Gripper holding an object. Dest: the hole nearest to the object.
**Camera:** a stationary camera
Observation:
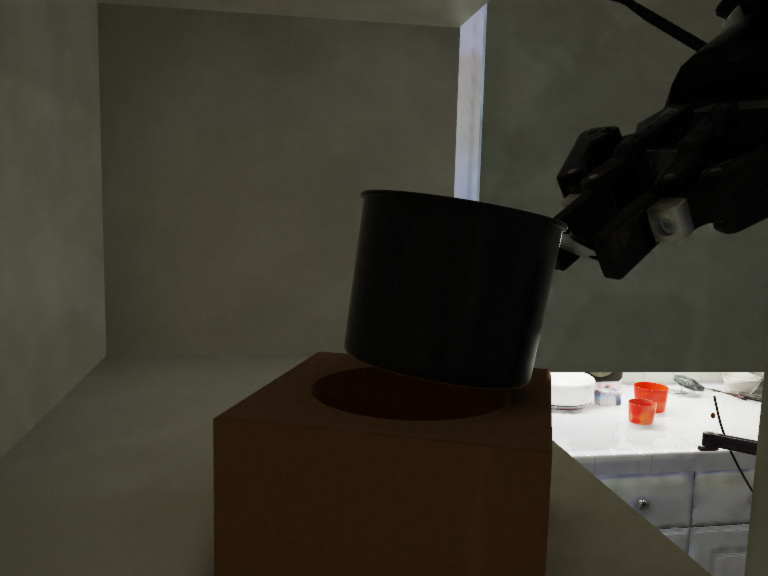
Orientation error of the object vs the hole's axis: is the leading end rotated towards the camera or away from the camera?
Towards

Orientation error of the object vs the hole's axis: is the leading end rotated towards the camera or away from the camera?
Towards

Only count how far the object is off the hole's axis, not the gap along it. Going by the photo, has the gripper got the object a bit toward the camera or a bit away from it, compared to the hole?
A bit away from the camera, 5.2 mm.

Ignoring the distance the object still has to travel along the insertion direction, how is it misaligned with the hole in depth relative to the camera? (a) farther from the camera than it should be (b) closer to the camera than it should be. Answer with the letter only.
a

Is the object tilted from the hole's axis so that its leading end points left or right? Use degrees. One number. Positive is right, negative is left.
-8

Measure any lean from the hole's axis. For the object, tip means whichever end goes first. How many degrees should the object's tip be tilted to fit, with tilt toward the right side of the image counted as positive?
8°

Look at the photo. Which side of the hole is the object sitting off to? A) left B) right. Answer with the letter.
B

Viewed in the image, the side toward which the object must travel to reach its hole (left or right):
Left

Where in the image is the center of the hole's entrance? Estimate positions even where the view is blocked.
[410, 389]

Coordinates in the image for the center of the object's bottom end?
[434, 368]

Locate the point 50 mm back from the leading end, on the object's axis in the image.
[457, 237]

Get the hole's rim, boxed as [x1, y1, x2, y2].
[310, 365, 510, 420]

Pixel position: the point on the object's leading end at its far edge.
[432, 356]

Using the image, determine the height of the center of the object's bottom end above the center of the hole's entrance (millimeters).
7.1 mm

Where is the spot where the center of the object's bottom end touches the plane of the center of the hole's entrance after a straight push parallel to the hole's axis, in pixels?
[434, 386]
